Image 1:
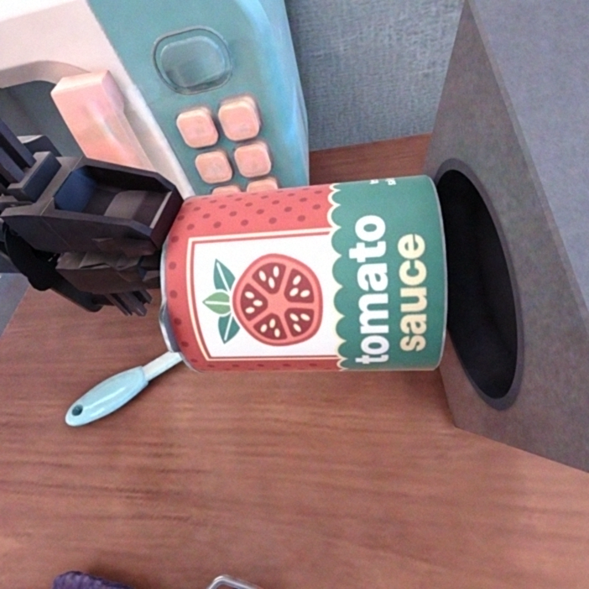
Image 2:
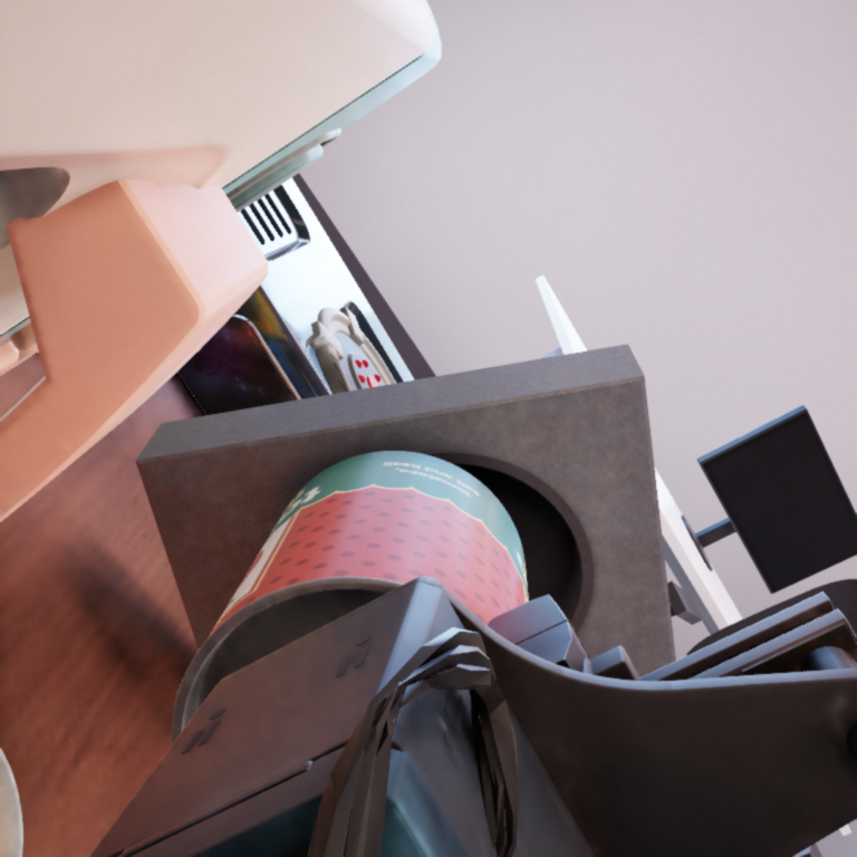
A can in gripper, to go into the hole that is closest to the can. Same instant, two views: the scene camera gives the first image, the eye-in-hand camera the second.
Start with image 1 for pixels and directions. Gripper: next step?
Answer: Swing the can's rear end 8 deg down in the image and 3 deg closer to the camera, pivoting on its leading end. Move the can 6 mm down in the image and 14 mm closer to the camera. Then slide it straight in.
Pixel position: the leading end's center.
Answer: x=428, y=273
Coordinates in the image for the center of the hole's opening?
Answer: x=464, y=284
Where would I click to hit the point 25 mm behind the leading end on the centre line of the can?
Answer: x=354, y=277
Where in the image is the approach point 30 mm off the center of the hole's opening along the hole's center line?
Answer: x=365, y=302
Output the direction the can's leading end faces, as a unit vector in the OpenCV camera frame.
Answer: [0.98, -0.04, -0.18]
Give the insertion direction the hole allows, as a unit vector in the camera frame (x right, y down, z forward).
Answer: [0.97, -0.19, -0.13]
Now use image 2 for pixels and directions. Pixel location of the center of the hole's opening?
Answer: x=452, y=581
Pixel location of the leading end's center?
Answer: x=396, y=573
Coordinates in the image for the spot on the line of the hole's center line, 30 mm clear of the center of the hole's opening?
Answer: x=451, y=649
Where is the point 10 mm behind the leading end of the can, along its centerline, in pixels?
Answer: x=393, y=589
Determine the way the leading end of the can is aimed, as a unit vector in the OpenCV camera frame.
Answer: [0.06, -0.25, 0.97]
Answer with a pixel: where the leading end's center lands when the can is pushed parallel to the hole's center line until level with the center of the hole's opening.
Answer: x=398, y=559
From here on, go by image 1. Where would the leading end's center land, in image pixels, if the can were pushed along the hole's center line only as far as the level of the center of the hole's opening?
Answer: x=448, y=269
